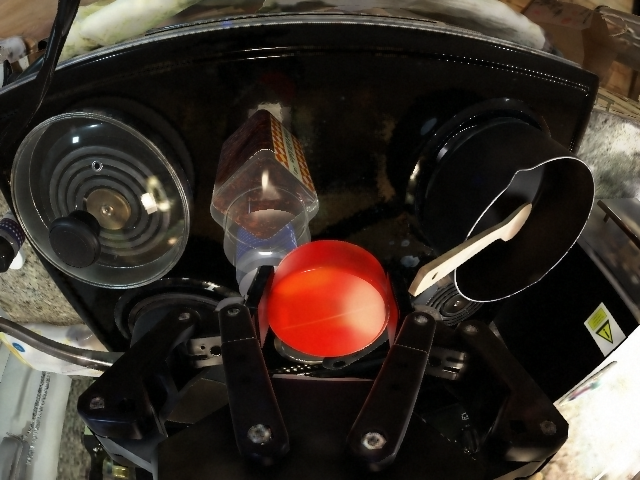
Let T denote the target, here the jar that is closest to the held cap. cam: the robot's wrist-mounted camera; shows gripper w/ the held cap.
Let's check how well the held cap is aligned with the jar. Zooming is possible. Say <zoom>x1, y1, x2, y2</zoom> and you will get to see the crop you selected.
<zoom>130, 90, 410, 370</zoom>
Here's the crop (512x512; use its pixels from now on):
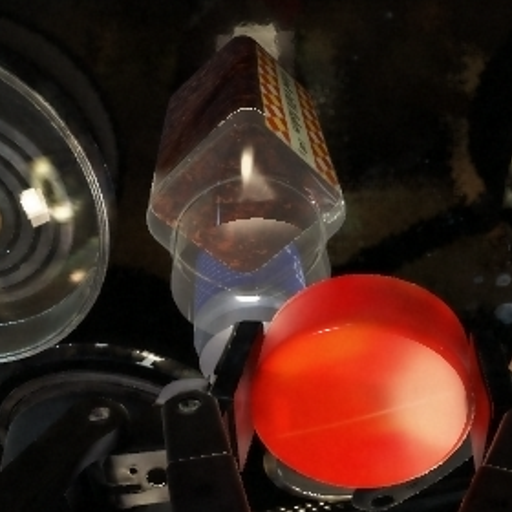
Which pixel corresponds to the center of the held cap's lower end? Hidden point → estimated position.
(365, 362)
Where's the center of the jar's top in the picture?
(251, 285)
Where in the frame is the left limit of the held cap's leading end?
(265, 367)
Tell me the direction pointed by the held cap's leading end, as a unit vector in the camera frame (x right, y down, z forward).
[0.06, -0.47, 0.88]
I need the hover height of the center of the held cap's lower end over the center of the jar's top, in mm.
36.6 mm
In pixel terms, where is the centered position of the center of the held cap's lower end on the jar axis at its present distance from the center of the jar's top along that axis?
(260, 375)
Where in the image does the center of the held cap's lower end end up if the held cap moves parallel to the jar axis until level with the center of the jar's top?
(341, 275)
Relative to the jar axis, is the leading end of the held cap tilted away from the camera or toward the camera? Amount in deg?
Away, 14.0°
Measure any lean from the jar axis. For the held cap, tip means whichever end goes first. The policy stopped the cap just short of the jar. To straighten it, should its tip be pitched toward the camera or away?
Its tip should be pitched toward the camera.
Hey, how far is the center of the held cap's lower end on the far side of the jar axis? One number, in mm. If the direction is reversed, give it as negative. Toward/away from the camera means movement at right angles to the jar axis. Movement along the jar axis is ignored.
2.7
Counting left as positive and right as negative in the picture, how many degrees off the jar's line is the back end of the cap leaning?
12.8°
